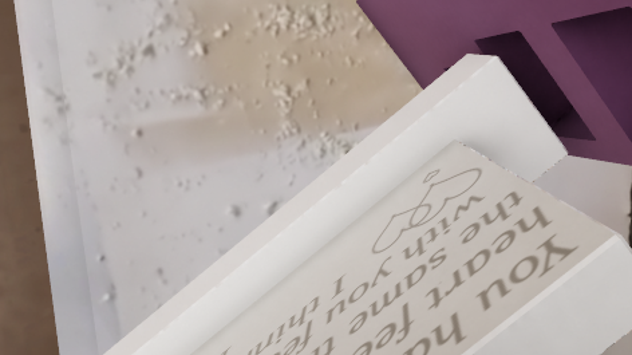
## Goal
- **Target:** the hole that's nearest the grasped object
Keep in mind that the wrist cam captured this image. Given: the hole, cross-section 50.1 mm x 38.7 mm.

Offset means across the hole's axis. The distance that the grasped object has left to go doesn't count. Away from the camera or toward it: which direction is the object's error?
Away from the camera.
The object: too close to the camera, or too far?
Too far
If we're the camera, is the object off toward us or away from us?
away from us
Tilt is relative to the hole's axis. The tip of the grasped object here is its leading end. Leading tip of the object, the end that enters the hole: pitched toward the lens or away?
Toward the lens
